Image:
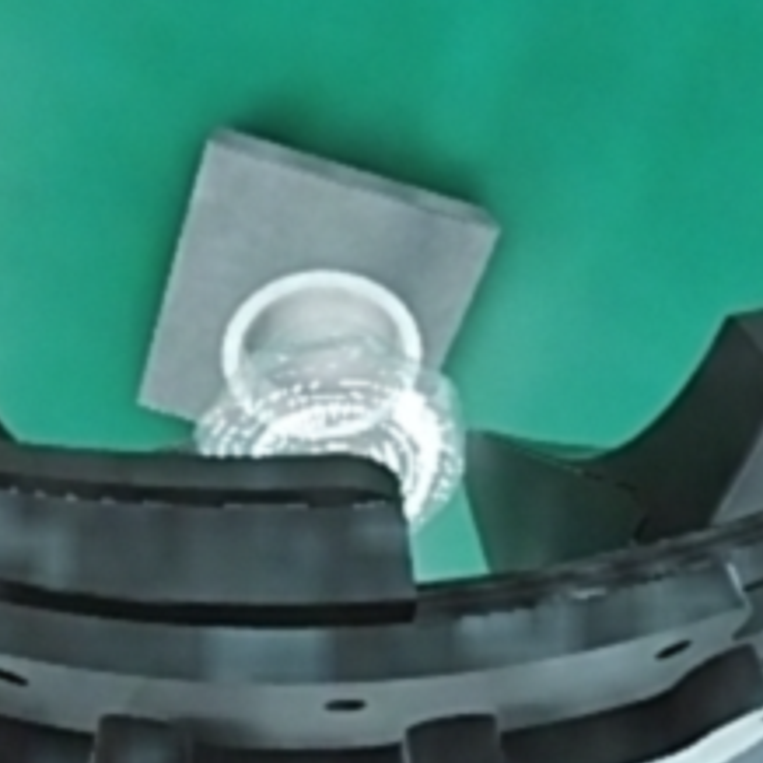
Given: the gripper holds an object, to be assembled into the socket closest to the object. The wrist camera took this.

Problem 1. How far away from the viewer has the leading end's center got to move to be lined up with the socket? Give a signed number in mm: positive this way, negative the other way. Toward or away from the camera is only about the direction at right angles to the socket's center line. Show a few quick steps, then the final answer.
Leading end at (327, 378), socket at (322, 361)
Gap along the axis ≈ 6.4 mm
Pushed straight in, it lands at (326, 367)
Its miss has a component of 6.3 px away from the viewer
Scale that way ≈ 2.86 px/mm
Offset = 6.3 / 2.86 = 2.2 mm
Answer: -2.2
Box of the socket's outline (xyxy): [238, 286, 404, 427]
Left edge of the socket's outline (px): (238, 365)
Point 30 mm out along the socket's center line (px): (325, 421)
